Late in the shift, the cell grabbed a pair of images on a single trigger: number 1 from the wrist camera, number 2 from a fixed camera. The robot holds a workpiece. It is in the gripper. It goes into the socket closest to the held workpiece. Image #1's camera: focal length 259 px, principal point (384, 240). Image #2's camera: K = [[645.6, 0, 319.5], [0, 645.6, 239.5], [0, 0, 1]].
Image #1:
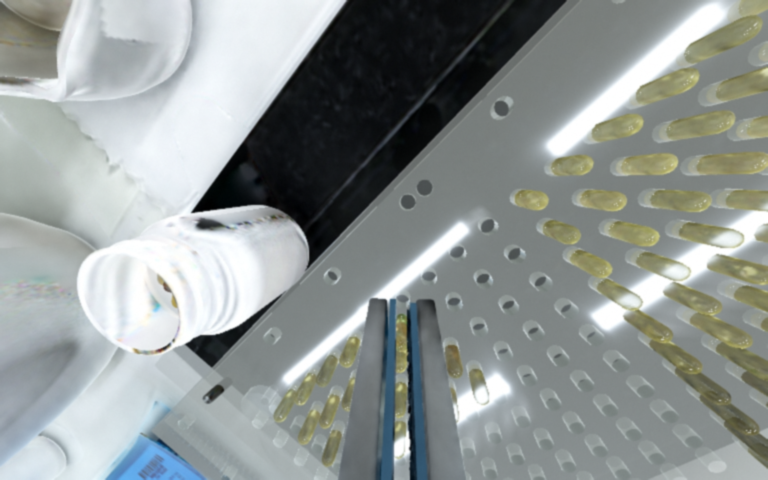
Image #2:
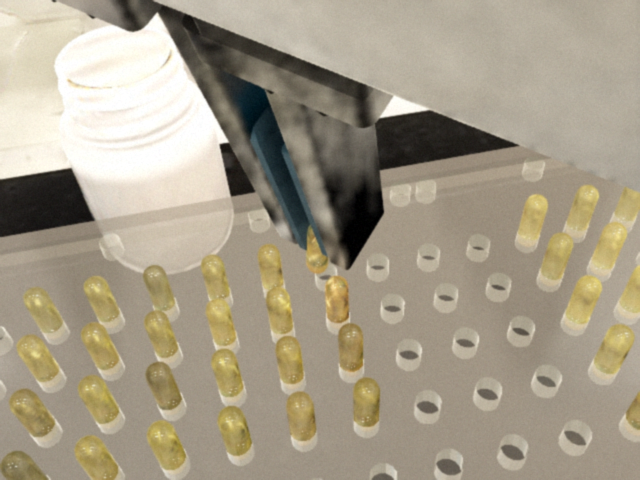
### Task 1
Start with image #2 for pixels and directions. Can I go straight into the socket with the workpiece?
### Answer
No. Swing the workpiece's tail end 3.4° left and 3.1° to the far side, pivoting on its leading end. Shift the workpiece 2.4 mm right and 3.6 mm to the far side. Then slide it straight in.
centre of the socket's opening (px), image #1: (402, 301)
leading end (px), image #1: (401, 317)
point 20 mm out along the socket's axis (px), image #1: (397, 327)
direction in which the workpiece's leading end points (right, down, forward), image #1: [0.06, -0.24, 0.97]
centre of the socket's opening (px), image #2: (325, 271)
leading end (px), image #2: (317, 269)
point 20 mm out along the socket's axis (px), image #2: (322, 222)
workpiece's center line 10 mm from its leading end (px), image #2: (317, 246)
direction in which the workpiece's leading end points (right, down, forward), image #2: [-0.01, 0.64, 0.77]
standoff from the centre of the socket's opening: 5.4 mm
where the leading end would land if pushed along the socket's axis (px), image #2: (318, 281)
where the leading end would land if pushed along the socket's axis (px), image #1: (402, 310)
